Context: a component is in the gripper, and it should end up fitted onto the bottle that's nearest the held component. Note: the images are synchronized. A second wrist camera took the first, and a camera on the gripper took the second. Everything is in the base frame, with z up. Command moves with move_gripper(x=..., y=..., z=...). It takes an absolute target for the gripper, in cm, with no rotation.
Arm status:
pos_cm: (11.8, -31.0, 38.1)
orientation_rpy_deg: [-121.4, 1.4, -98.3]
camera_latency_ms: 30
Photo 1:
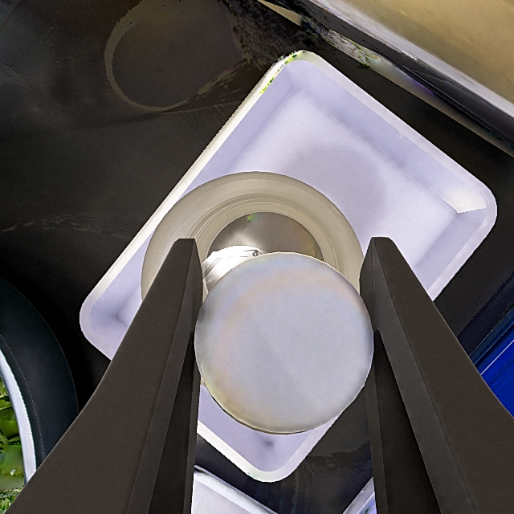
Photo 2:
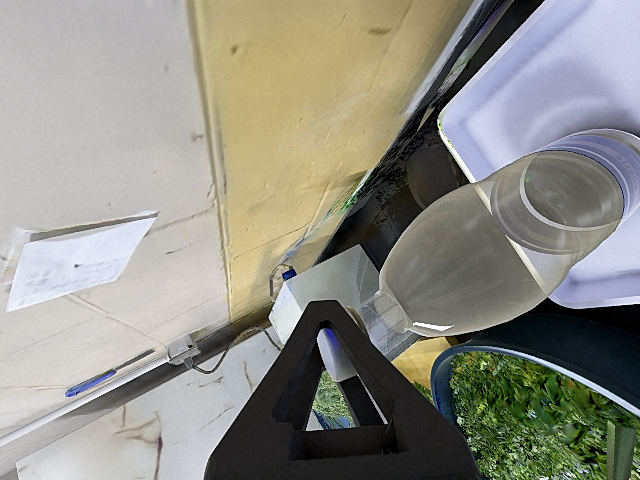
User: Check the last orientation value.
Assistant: [-121.4, 1.4, -98.3]
